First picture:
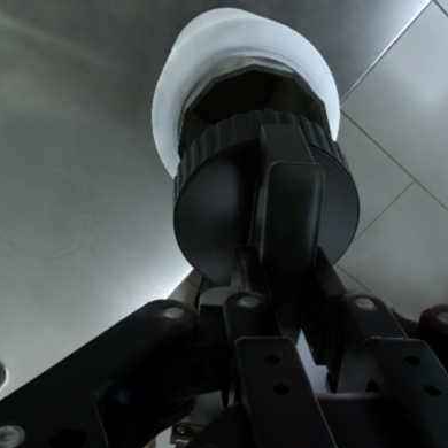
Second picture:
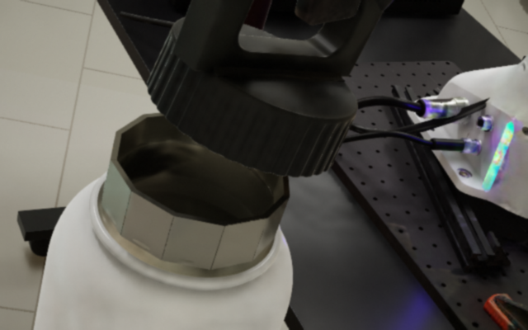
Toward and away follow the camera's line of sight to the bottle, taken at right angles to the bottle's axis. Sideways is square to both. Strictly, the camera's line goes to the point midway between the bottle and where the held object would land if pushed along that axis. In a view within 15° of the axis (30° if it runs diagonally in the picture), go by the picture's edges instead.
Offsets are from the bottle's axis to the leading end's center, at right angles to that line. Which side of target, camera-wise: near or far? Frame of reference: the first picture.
Far.

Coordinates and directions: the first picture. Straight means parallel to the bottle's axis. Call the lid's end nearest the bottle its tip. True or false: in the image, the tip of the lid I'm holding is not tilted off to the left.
True

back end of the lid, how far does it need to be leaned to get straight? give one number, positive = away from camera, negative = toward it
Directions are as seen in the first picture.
-11.1°
